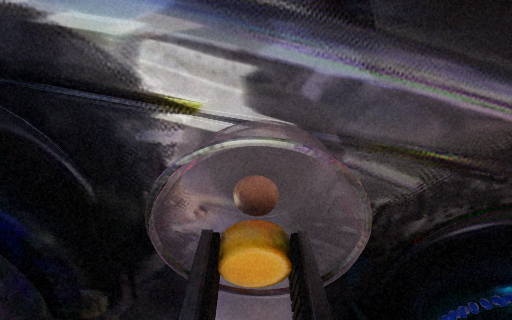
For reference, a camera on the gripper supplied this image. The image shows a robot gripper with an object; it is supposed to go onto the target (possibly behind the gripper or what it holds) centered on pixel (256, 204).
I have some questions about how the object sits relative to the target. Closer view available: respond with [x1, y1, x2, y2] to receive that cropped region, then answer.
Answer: [200, 160, 340, 300]
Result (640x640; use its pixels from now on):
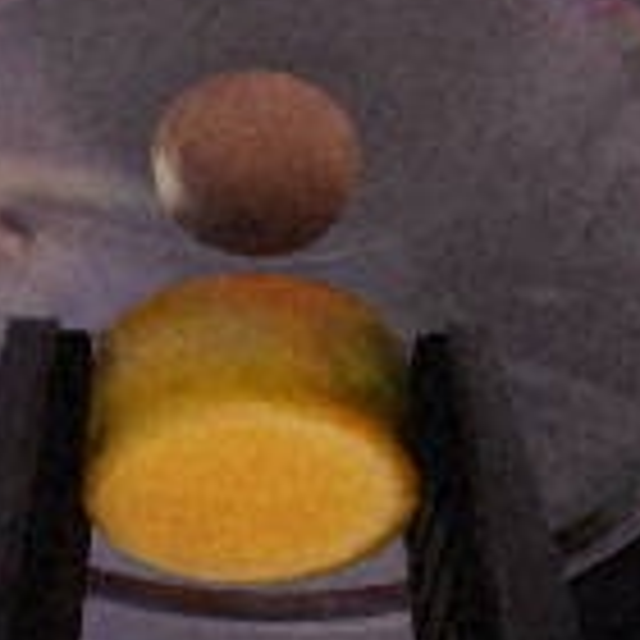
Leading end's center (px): (251, 370)
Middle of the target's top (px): (257, 204)
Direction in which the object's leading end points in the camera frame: [0.02, -0.58, 0.82]
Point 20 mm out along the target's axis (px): (252, 349)
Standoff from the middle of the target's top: 17.0 mm
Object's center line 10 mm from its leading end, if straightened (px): (248, 458)
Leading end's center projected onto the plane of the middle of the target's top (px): (255, 249)
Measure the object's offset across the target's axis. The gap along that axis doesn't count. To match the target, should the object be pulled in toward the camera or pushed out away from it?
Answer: Pulled in
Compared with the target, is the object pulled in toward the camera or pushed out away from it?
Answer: Pushed out
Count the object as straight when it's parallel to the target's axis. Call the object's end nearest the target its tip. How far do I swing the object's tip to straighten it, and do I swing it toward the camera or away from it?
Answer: 3°, away from the camera
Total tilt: 3°
